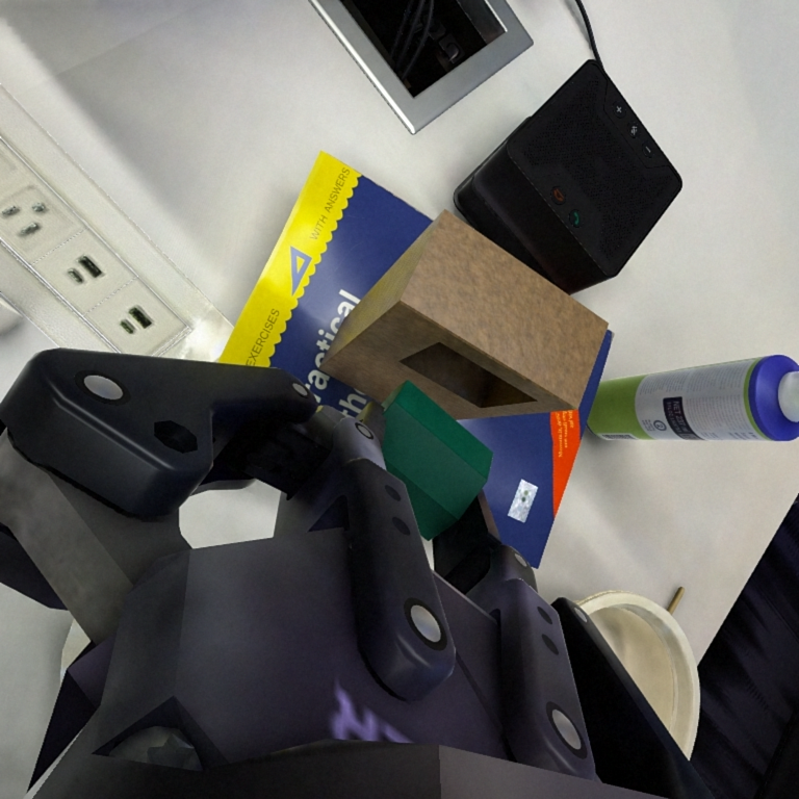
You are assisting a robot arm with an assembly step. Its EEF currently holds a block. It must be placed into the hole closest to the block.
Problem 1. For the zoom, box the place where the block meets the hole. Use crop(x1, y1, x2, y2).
crop(380, 270, 630, 520)
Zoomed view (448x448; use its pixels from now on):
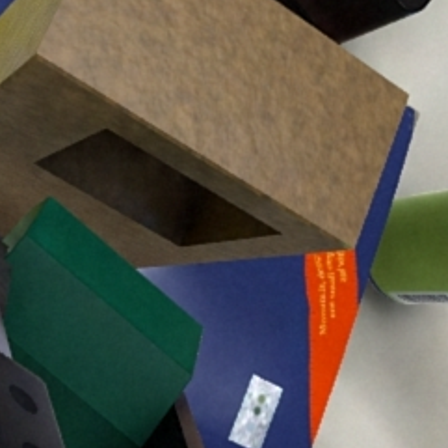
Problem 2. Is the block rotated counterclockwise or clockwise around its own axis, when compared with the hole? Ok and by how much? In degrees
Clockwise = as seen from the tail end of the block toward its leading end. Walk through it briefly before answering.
Across its leading end, its midline runs from [42, 200] to [189, 327]
Matched to the hole, that would run from [45, 199] to [184, 326]
So it's rolled about 8° counterclockwise
So: Counterclockwise, 8 degrees
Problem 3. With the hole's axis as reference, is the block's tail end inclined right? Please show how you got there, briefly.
Leading end at [116, 264]
20 mm back along its center line: [55, 342]
If it were straight, that would be at [77, 355]
The difference has a component of 25.2 px left
At about 5.1 px/mm, that's 25.2 / 5.1 = 4.9 mm
Its tail end leans asin(4.9 / 20) = 14° that way, so its leading end points right
So: No
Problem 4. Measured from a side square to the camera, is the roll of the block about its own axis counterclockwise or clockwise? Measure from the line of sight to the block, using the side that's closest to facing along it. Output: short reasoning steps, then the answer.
Across its leading end, its midline runs from [42, 200] to [189, 327]
Square to the camera, that would run from [39, 204] to [195, 326]
So it's rolled about 11° clockwise
So: Clockwise
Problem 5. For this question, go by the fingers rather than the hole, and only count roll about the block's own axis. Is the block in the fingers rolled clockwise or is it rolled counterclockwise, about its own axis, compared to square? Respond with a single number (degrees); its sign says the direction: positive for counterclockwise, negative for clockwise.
3
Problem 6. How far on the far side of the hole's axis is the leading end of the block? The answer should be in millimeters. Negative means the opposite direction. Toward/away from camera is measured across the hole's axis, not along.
-3.7
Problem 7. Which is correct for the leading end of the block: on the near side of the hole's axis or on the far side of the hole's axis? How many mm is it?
Near side, 3.7 mm
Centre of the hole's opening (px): [148, 195]
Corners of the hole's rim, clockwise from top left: [32, 162], [106, 127], [283, 234], [180, 247]
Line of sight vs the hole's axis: 71 degrees
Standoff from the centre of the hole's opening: 17.2 mm
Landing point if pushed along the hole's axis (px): [148, 189]
